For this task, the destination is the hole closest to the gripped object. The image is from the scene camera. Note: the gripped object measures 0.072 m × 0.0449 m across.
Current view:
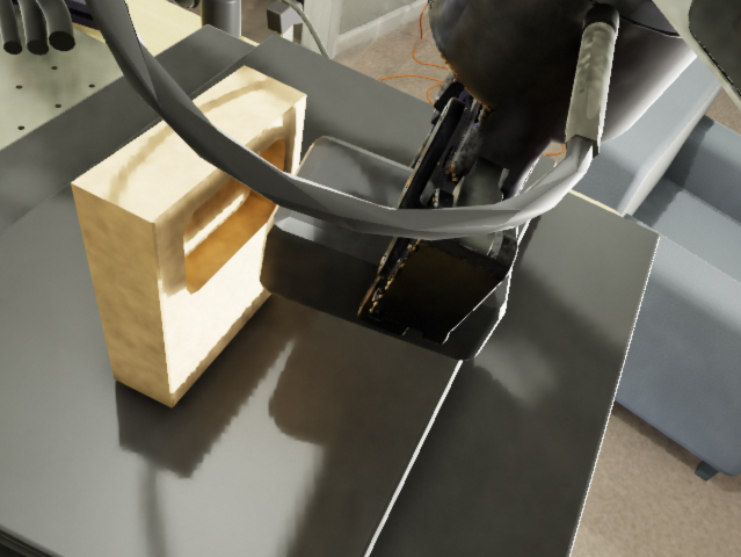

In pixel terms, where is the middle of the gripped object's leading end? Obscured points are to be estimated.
(284, 206)
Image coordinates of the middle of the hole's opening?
(238, 214)
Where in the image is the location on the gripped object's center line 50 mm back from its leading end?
(389, 246)
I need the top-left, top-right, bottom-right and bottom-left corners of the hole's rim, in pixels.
(182, 221), (286, 131), (280, 209), (187, 302)
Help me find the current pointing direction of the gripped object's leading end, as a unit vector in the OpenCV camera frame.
[-0.93, -0.34, -0.14]
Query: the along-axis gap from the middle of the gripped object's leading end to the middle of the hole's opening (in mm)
14.2 mm
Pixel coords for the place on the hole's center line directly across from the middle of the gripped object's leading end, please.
(267, 228)
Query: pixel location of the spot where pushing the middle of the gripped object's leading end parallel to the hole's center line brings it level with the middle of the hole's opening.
(257, 193)
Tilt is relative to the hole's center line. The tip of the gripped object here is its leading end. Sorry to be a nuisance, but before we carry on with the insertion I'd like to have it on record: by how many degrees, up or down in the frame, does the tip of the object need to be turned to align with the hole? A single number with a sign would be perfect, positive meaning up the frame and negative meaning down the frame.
+5°
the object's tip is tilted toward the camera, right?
yes
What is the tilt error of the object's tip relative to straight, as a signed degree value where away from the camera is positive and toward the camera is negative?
-11°
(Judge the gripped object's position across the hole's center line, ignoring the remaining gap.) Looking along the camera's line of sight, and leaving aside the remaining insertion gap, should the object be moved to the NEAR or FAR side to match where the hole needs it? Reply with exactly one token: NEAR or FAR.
NEAR
